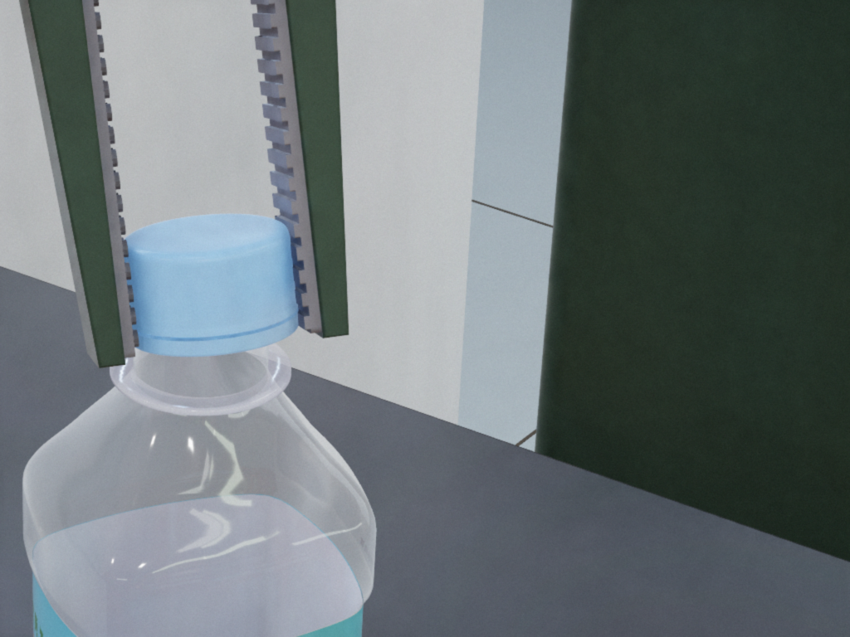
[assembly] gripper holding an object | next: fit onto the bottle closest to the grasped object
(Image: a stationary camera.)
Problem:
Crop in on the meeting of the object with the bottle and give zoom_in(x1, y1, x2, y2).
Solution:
zoom_in(0, 110, 390, 500)
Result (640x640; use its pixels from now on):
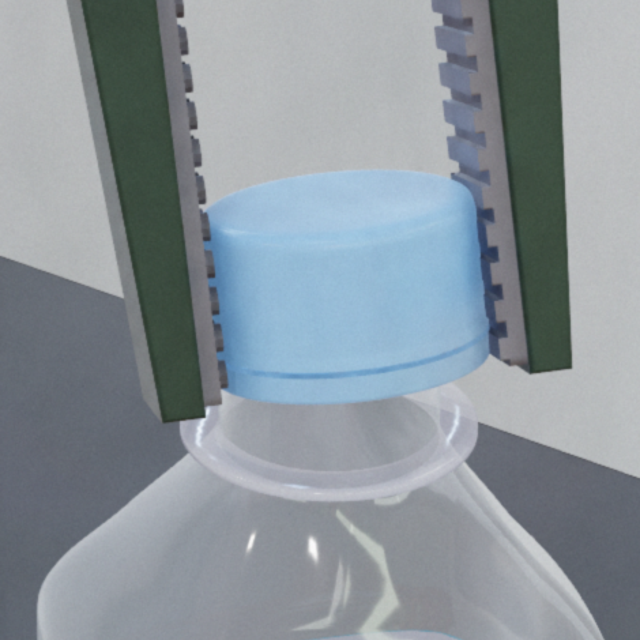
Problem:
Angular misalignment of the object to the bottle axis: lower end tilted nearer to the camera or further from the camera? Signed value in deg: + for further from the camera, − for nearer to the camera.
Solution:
-12
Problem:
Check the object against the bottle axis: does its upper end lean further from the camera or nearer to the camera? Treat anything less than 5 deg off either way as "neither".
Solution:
Further
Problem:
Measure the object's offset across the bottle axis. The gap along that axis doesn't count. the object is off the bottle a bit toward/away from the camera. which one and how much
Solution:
toward, 1 mm
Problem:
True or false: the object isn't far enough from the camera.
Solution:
True
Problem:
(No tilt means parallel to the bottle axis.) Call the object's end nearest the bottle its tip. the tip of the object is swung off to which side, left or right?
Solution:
right
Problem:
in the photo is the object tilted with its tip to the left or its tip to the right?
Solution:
right
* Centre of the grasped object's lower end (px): [351, 364]
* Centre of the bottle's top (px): [329, 417]
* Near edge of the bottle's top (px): [327, 491]
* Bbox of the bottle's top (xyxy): [179, 347, 478, 490]
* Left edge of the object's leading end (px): [210, 376]
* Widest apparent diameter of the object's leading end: 281 px
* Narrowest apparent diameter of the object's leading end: 78 px
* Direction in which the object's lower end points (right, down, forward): [0.07, 0.96, 0.28]
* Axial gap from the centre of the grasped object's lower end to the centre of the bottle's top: 7 mm
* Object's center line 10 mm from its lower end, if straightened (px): [352, 284]
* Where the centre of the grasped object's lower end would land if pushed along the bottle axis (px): [349, 421]
